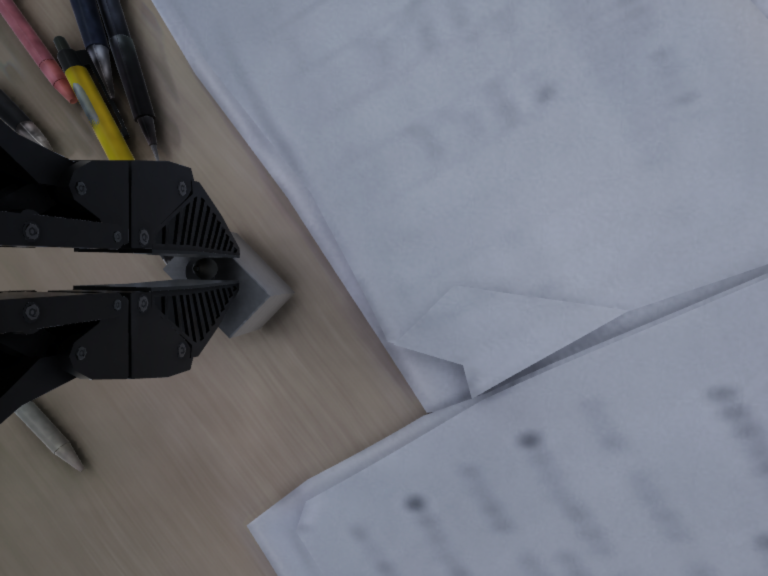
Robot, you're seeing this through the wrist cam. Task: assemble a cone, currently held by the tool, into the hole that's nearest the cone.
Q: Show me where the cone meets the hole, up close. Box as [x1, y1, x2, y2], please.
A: [120, 200, 240, 320]
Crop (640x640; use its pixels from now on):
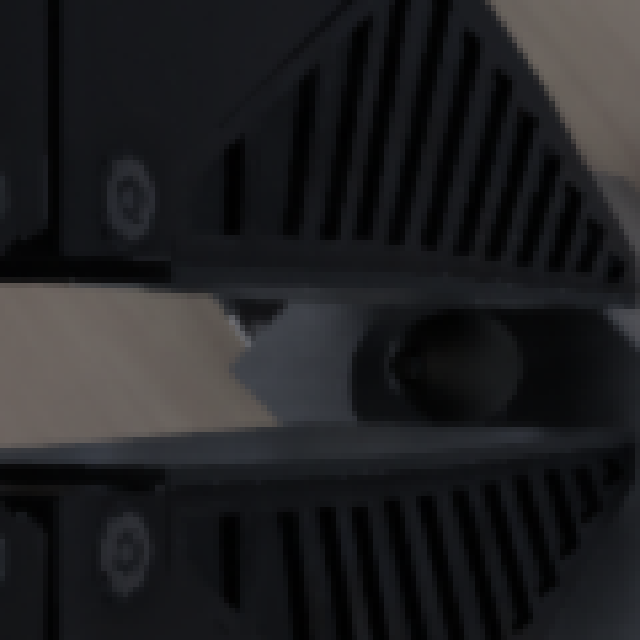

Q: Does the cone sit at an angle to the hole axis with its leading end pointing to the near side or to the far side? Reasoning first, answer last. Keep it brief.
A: If it were straight, the cone would be seen about 27° from end-on
It's seen about 11° from end-on
Its tail end leans 27 - 11 = 16° to the near side, so its leading end points to the far side
So: Far side

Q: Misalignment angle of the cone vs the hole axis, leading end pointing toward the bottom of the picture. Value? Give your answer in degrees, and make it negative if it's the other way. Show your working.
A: Leading end at (461, 366)
20 mm back along its center line: (407, 366)
If it were straight, that would be at (330, 362)
The difference has a component of 2.6 px toward the bottom of the picture
At about 13.64 px/mm, that's 2.6 / 13.64 = 0.2 mm
Its tail end leans asin(0.2 / 20) = 1° that way, so its leading end points toward the top of the picture
So: -1

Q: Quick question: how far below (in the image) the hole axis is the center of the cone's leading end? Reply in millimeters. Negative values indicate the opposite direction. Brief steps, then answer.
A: Leading end at (461, 366), hole at (430, 384)
Gap along the axis ≈ 1.7 mm
Pushed straight in, it lands at (471, 366)
Its miss has a component of 18.8 px toward the top of the picture
Scale that way ≈ 12.19 px/mm
Offset = 18.8 / 12.19 = 1.5 mm
So: -1.5

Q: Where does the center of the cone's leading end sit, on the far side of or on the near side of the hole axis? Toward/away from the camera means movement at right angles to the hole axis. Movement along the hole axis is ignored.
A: Near side
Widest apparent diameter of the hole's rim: 171 px
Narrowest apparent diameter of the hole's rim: 161 px
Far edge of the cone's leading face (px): (401, 365)
